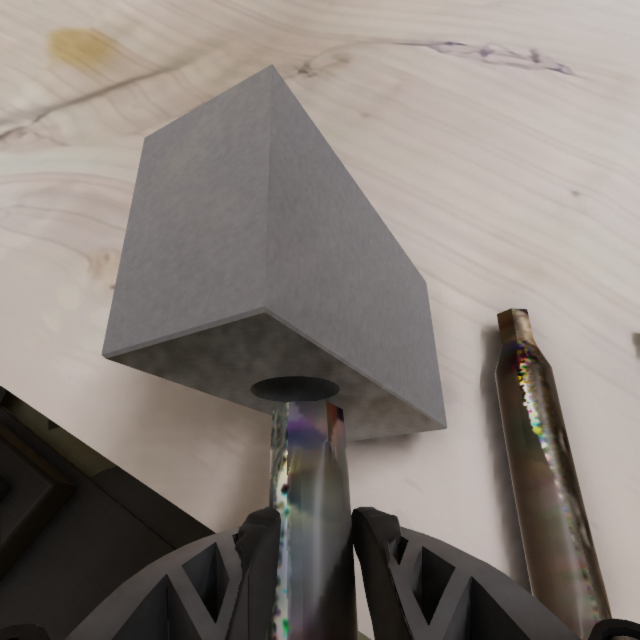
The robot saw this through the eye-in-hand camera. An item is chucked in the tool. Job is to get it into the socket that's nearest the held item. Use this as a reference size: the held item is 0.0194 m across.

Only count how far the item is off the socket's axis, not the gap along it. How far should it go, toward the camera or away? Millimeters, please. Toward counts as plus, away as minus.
+9.3 mm
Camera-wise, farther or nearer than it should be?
Farther
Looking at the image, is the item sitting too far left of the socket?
No
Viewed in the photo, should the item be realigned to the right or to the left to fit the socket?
Left
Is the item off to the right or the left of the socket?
It's off to the right.
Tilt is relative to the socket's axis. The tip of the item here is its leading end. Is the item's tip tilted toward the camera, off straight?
No.
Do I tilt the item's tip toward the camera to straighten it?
Yes.
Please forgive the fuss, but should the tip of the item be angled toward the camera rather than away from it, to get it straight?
Yes
